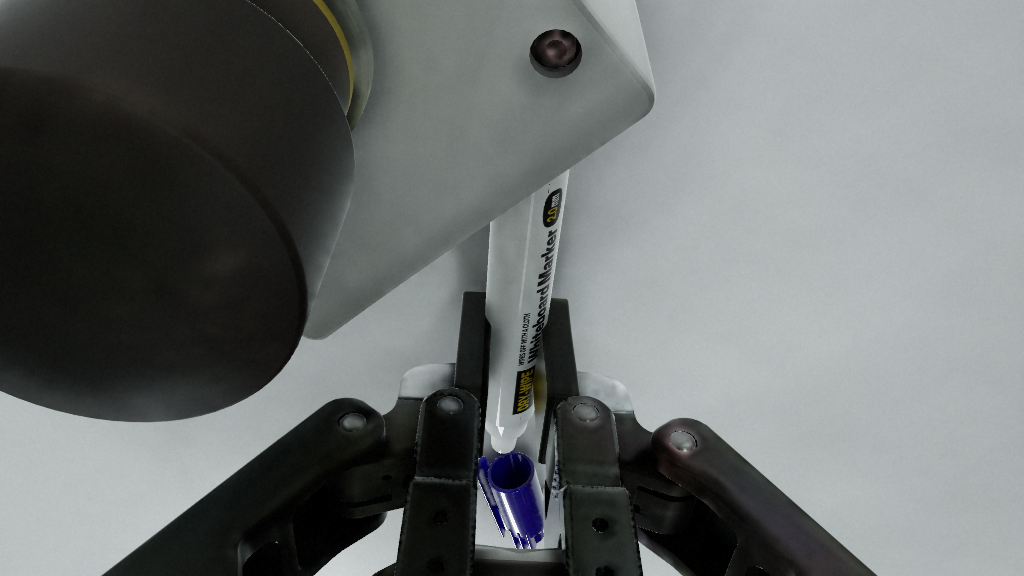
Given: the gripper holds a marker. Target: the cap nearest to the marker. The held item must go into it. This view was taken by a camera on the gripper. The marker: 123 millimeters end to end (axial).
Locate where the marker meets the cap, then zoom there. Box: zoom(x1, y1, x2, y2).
zoom(440, 380, 580, 520)
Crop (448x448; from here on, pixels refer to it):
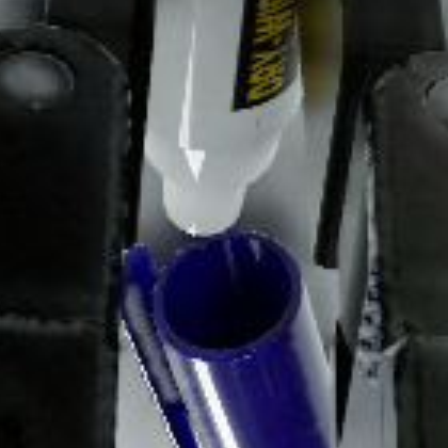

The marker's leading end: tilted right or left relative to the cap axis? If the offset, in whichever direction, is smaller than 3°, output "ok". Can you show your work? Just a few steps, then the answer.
Leading end at (198, 241)
30 mm back along its center line: (216, 66)
If it were straight, that would be at (130, 36)
The difference has a component of 72.4 px right
At about 11.57 px/mm, that's 72.4 / 11.57 = 6.3 mm
Its rear end leans asin(6.3 / 30) = 12° that way, so its leading end points left
Answer: Left

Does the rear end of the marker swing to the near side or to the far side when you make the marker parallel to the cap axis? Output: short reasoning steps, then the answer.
Leading end at (198, 241)
30 mm back along its center line: (216, 66)
If it were straight, that would be at (130, 36)
The difference has a component of 47.1 px to the near side
At about 8.62 px/mm, that's 47.1 / 8.62 = 5.5 mm
Its rear end leans asin(5.5 / 30) = 11° that way, so its leading end points to the far side
Answer: Far side

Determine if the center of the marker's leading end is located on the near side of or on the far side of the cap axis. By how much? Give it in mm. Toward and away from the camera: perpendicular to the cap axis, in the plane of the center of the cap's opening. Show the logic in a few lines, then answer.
Leading end at (198, 241), cap at (226, 292)
Gap along the axis ≈ 12.9 mm
Pushed straight in, it lands at (224, 318)
Its miss has a component of 23.8 px to the near side
Scale that way ≈ 8.34 px/mm
Offset = 23.8 / 8.34 = 2.9 mm
Answer: Near side, 2.9 mm

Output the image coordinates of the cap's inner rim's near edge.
(244, 345)

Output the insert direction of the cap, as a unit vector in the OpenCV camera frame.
[0.19, 0.74, 0.64]

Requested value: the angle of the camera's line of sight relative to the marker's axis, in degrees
29°
